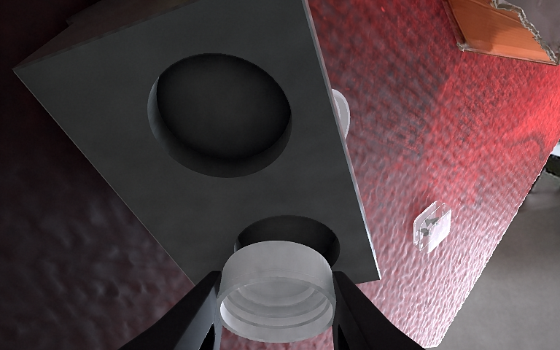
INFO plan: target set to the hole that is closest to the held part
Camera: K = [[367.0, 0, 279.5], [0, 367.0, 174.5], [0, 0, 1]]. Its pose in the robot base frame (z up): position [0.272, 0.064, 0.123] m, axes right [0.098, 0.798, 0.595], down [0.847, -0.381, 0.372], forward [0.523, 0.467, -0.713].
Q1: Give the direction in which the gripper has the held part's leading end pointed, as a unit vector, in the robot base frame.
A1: [-0.13, 0.61, -0.78]

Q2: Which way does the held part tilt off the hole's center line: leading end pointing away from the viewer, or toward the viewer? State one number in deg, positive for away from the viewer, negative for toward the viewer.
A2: 0.2

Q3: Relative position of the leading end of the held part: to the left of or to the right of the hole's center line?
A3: Left

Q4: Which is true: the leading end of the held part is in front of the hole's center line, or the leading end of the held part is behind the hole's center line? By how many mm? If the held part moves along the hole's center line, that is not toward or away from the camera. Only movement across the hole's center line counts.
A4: In front, 0.3 mm

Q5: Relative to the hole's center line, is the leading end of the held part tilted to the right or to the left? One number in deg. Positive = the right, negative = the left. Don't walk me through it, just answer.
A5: 0.5

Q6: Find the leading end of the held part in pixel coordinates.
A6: [277, 272]

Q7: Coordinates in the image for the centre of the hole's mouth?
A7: [287, 252]

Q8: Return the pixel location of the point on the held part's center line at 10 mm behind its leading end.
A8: [276, 301]

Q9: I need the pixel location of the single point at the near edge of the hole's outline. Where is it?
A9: [287, 215]

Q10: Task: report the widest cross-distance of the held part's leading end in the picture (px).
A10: 107 px

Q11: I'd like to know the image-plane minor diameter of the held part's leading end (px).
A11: 64 px

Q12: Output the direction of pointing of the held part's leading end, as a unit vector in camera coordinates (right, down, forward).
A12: [0.01, -0.64, 0.77]

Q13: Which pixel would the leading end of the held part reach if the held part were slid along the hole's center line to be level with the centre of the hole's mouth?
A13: [277, 251]

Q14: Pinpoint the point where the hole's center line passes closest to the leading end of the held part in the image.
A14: [287, 273]
